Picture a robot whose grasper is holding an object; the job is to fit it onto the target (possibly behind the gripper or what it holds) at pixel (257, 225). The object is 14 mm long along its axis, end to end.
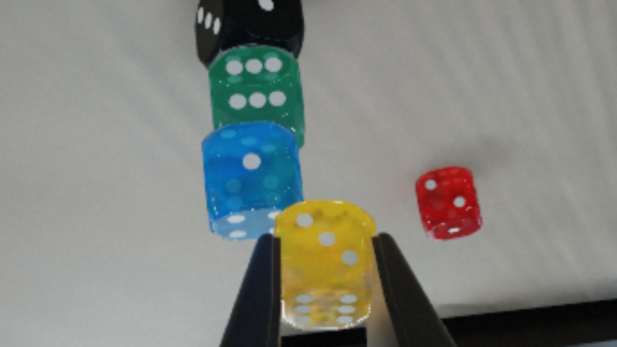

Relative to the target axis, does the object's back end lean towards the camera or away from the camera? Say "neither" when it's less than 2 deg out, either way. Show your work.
If it were straight, the object would be seen about 68° from end-on
It's seen about 57° from end-on
Its back end leans 68 - 57 = 11° towards the camera, so its leading end points away from the camera
Answer: Towards

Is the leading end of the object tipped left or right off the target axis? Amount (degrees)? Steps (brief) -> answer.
Leading end at [322, 223]
10 mm back along its center line: [324, 284]
If it were straight, that would be at [331, 289]
The difference has a component of 6.5 px left
At about 7.16 px/mm, that's 6.5 / 7.16 = 0.9 mm
Its back end leans asin(0.9 / 10) = 5° that way, so its leading end points right
Answer: Right, 5 deg

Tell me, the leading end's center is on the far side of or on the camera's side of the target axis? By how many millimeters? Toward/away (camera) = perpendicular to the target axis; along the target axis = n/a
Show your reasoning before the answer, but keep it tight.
Leading end at [322, 223], target at [257, 225]
Gap along the axis ≈ 2.3 mm
Pushed straight on, it lands at [320, 209]
Its miss has a component of 8.2 px towards the camera
Scale that way ≈ 2.64 px/mm
Offset = 8.2 / 2.64 = 3.1 mm
Answer: Camera's side, 3.1 mm

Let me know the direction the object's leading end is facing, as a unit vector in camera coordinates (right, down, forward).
[-0.05, -0.83, 0.56]

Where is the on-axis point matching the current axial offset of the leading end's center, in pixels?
[258, 239]

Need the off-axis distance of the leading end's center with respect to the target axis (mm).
9.9 mm
